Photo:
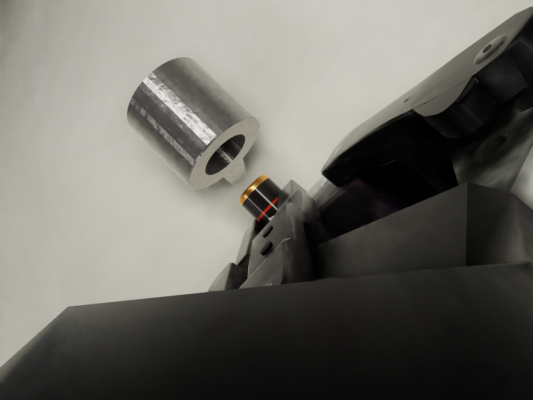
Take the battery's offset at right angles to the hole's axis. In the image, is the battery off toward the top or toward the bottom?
Bottom
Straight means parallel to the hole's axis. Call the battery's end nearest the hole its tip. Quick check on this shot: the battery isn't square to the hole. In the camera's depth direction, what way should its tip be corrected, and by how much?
Away from the camera, 7°
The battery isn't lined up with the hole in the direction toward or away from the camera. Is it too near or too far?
Too near
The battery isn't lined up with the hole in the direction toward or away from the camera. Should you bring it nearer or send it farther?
Farther
